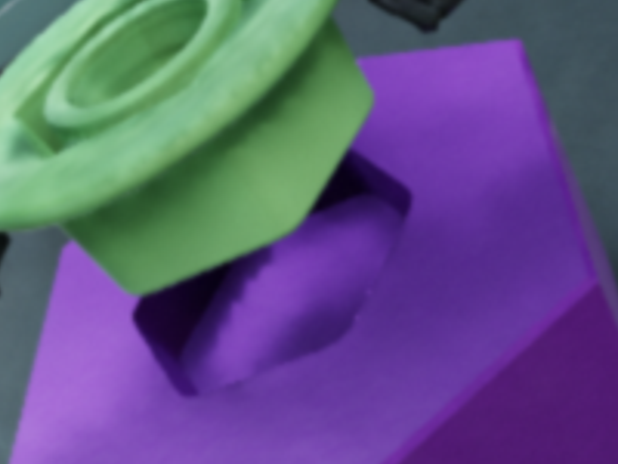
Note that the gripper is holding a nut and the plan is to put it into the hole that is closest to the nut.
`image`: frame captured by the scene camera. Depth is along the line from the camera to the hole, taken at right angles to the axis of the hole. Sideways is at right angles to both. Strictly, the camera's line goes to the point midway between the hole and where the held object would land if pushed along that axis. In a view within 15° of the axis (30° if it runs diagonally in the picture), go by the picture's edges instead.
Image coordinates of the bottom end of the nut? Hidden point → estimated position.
(229, 173)
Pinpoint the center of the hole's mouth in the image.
(264, 258)
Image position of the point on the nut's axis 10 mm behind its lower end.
(155, 75)
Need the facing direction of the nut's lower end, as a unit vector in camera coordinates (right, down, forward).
[0.44, 0.60, 0.66]
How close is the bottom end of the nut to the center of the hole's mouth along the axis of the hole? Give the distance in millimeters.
10.3 mm
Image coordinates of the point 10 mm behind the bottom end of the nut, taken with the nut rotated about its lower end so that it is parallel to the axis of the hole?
(153, 79)
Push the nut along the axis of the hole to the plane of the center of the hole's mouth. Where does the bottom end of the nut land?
(292, 253)
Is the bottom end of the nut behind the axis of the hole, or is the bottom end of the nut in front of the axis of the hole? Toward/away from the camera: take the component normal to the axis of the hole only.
in front
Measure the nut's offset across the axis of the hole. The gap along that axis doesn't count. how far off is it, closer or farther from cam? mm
closer, 2.1 mm
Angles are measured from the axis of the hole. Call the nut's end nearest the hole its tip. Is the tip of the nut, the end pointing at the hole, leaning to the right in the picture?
No
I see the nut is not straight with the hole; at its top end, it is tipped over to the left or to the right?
It is tipped to the right.
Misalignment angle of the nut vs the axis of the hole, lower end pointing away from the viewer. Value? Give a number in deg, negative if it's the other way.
-3
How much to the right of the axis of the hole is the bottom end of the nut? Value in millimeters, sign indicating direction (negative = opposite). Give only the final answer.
2.3
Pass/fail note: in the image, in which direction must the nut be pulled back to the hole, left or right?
Left
